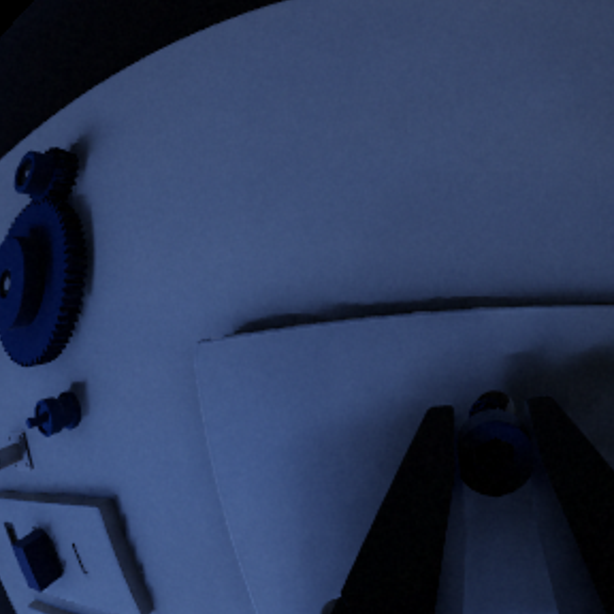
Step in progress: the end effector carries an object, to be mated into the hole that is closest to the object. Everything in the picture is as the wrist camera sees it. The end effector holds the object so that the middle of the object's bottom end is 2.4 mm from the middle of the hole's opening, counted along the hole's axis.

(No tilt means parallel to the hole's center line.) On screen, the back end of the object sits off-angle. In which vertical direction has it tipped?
Down

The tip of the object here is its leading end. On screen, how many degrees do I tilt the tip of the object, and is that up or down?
2°, down

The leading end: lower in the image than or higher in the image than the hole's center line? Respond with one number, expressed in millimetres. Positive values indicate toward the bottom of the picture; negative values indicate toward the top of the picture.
0

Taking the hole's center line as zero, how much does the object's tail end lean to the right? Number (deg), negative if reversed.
0

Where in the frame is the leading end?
(487, 414)

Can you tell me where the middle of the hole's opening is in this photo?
(494, 411)

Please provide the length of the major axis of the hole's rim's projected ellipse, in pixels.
40 px

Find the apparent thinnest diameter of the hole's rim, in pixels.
39 px

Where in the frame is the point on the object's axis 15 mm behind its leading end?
(491, 434)

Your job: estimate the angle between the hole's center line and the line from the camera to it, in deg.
13°

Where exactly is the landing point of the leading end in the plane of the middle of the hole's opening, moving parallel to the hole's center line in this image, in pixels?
(486, 412)

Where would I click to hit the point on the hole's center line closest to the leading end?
(495, 413)
